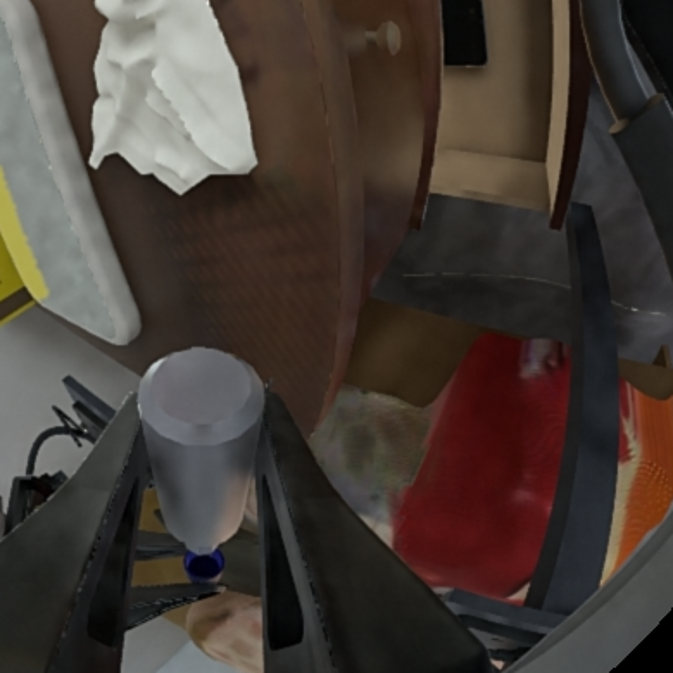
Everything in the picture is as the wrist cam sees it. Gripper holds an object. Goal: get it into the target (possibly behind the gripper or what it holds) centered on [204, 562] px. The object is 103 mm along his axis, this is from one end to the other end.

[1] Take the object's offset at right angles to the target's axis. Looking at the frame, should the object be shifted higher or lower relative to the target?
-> Lower
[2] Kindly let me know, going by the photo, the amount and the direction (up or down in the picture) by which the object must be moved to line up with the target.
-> Down, 4.4 mm
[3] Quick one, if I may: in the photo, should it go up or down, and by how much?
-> Down, 4.4 mm
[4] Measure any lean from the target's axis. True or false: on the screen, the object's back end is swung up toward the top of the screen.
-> True
